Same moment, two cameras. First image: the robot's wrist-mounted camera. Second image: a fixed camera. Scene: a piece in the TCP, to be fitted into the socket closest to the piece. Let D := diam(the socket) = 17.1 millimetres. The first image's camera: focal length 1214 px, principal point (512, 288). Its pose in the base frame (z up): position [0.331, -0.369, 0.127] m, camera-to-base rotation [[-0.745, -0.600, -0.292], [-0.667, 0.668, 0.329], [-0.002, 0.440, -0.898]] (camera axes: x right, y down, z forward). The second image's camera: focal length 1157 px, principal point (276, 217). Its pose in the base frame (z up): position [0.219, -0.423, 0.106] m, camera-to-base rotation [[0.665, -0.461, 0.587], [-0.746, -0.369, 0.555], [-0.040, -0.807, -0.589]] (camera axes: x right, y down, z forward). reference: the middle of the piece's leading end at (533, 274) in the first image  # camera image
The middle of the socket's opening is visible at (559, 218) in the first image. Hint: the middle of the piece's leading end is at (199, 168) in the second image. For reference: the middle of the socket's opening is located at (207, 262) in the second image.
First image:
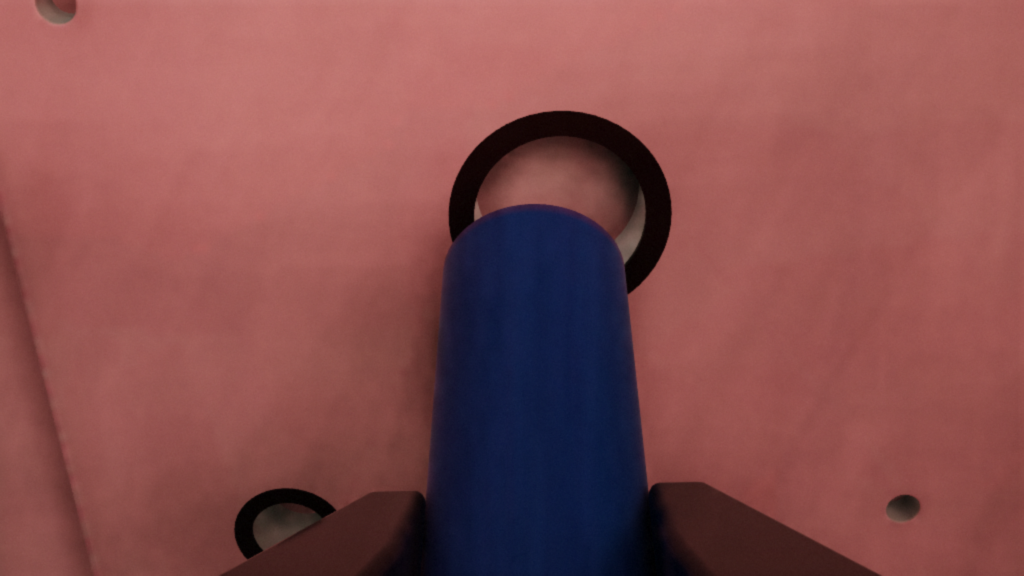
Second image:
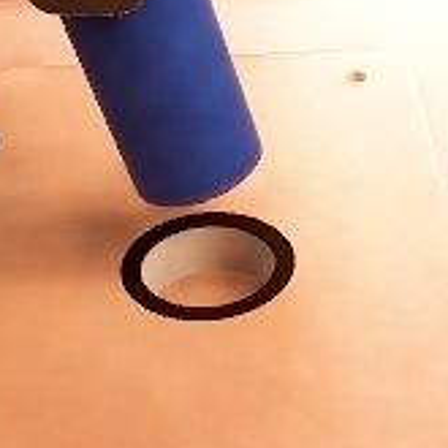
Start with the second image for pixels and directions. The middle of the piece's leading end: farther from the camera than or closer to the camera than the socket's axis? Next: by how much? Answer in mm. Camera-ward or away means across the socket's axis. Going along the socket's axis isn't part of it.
Farther, 2.8 mm
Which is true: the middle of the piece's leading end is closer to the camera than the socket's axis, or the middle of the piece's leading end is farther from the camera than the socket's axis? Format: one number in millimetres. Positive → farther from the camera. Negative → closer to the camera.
2.8
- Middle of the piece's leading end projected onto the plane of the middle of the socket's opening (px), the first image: (532, 219)
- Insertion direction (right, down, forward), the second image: [0.04, 0.81, 0.59]
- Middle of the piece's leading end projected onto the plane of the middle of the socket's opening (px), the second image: (207, 249)
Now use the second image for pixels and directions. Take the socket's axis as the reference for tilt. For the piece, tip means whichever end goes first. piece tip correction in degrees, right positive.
-13.9
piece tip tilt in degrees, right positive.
13.9
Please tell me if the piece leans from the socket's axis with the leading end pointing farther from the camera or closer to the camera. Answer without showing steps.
Closer
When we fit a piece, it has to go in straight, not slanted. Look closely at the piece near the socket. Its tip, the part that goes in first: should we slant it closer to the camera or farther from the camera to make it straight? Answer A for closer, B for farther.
B
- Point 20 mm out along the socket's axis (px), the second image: (195, 128)
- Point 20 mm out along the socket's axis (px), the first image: (567, 309)
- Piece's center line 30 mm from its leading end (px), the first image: (537, 540)
